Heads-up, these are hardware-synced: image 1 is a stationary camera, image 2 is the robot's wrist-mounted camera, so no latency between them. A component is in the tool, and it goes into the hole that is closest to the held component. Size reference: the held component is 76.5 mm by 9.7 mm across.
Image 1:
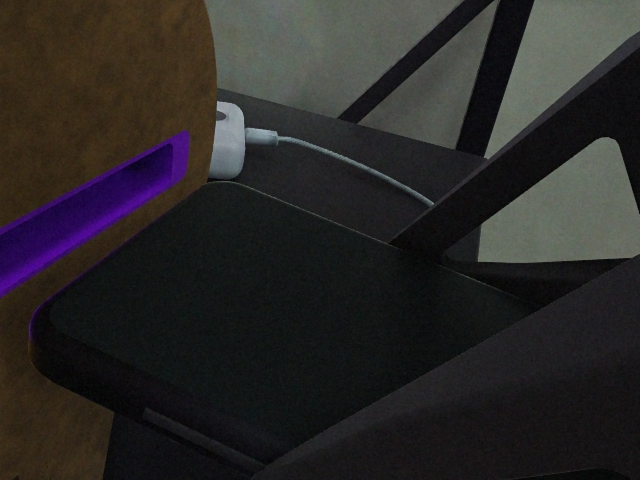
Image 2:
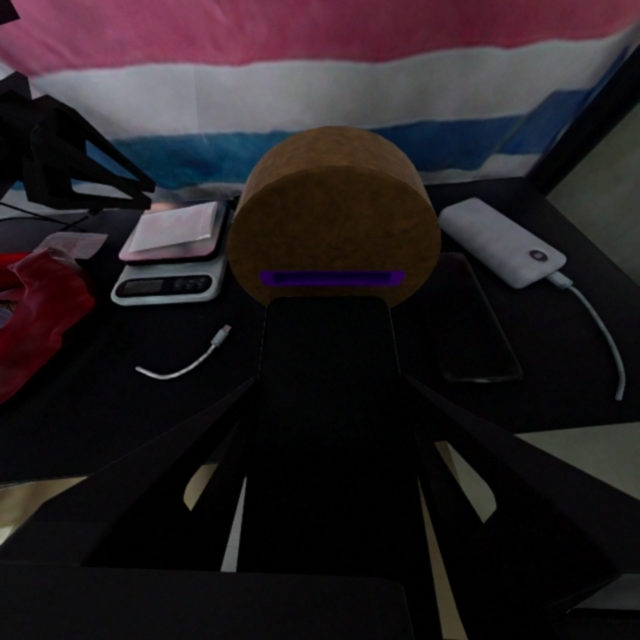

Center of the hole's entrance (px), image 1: (79, 217)
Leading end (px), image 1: (130, 247)
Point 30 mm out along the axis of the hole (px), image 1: (199, 261)
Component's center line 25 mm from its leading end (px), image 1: (235, 292)
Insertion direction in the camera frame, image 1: [-0.92, -0.32, 0.21]
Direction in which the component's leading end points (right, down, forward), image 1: [-0.91, -0.38, 0.16]
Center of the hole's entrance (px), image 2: (331, 278)
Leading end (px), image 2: (326, 298)
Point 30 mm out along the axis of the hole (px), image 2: (331, 317)
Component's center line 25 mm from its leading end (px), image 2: (327, 335)
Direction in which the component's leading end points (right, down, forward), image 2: [-0.01, -0.92, 0.39]
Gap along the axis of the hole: 15.2 mm
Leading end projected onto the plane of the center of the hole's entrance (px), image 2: (326, 279)
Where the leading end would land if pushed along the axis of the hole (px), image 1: (70, 224)

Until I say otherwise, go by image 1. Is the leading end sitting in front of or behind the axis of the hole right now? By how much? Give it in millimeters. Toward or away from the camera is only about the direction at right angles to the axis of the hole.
2.0 mm in front

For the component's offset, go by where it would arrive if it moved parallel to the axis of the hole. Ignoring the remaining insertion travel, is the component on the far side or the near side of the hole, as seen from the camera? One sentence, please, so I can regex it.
It is on the near side.

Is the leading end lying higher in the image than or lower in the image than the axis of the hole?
Lower

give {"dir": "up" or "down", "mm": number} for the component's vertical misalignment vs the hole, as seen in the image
{"dir": "down", "mm": 2.2}

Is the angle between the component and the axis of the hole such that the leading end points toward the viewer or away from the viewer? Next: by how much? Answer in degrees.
4° toward

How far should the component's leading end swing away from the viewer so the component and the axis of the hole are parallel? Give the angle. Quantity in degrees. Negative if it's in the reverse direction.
4

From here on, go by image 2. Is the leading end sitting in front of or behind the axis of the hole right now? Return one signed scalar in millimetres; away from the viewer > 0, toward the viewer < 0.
0.5
